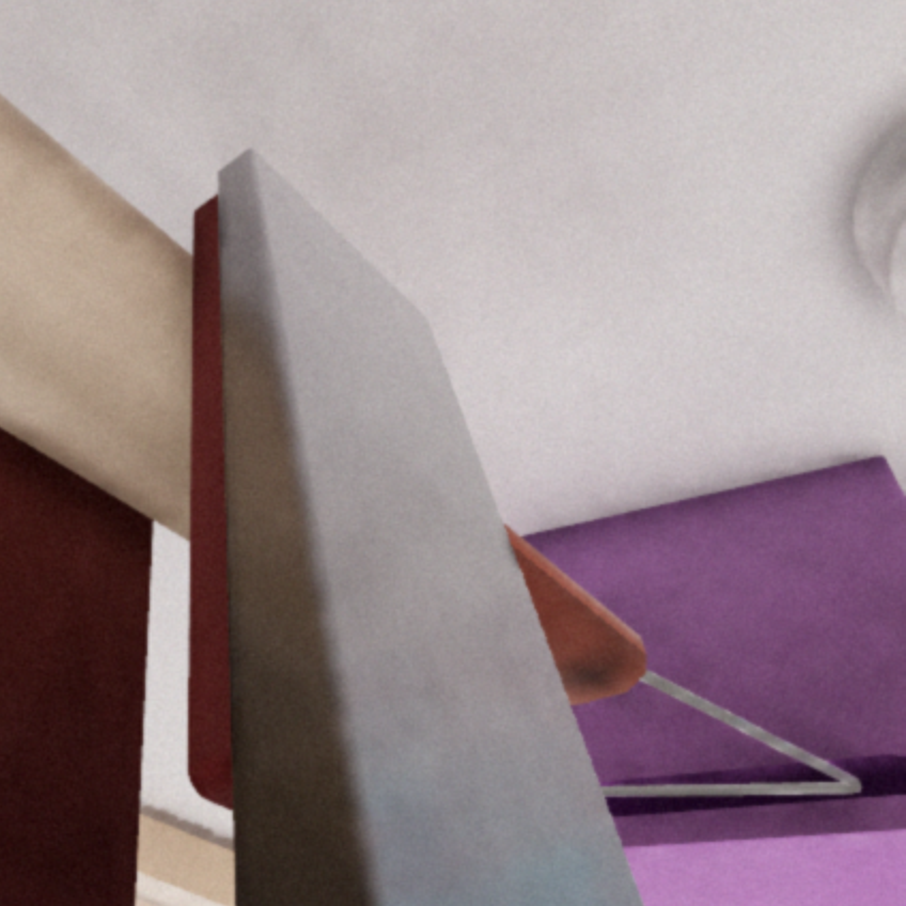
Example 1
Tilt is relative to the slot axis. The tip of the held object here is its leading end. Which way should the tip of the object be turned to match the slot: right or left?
Left
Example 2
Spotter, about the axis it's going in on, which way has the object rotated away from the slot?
Clockwise
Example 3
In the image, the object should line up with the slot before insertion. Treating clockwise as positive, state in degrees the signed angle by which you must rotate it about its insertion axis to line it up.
-7°
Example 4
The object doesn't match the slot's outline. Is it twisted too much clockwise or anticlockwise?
clockwise
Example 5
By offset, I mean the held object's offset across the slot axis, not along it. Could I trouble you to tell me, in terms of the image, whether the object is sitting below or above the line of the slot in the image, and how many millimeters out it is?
Below, 2.9 mm
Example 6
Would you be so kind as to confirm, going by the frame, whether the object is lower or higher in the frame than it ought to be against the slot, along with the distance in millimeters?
Lower, 2.9 mm
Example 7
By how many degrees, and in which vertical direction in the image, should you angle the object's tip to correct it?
7° down
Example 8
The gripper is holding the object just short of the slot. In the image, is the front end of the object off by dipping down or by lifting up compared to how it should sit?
up
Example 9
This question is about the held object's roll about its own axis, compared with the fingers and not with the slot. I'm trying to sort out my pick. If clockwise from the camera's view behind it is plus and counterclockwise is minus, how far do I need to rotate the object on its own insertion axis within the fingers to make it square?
-14°
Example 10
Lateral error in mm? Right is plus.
-5.0 mm
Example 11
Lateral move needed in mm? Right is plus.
5.0 mm
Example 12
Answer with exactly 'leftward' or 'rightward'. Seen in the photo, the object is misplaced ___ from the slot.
leftward
